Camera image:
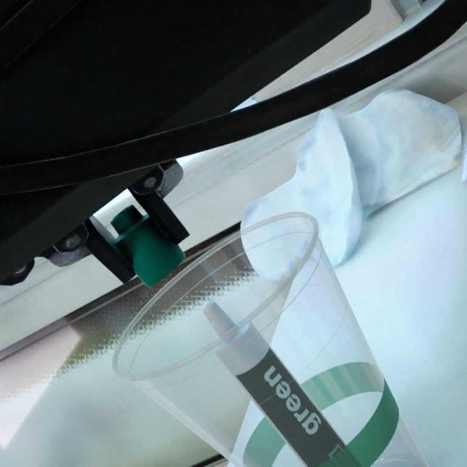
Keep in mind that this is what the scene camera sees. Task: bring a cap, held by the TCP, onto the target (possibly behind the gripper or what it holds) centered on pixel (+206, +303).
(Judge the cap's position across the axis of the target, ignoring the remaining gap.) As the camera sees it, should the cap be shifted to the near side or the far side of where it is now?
the near side
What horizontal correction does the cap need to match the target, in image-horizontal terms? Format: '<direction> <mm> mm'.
right 4.1 mm
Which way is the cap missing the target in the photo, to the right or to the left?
It's missing it to the left.
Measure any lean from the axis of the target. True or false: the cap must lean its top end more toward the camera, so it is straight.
True
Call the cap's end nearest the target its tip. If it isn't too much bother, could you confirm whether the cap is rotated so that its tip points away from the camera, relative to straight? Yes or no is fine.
No
